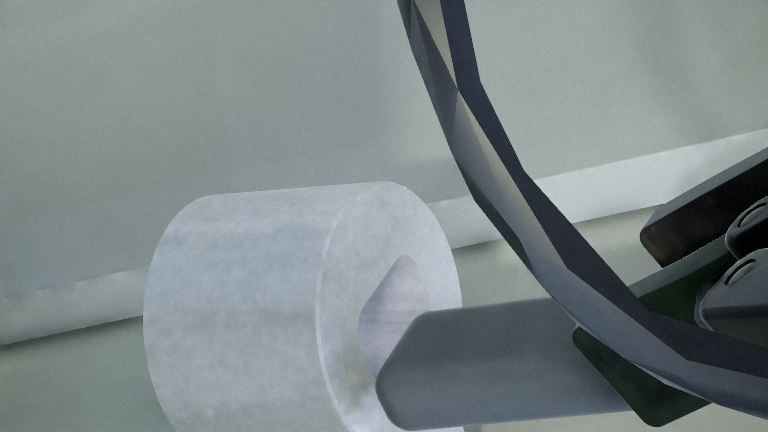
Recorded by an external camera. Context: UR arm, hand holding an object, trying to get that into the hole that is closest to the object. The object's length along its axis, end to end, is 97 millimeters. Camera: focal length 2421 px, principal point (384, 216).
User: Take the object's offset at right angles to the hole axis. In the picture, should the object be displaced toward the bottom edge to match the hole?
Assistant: No

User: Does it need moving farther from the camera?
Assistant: Yes.

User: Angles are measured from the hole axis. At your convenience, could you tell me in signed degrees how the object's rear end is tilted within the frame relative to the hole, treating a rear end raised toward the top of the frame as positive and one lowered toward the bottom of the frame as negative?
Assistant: +4°
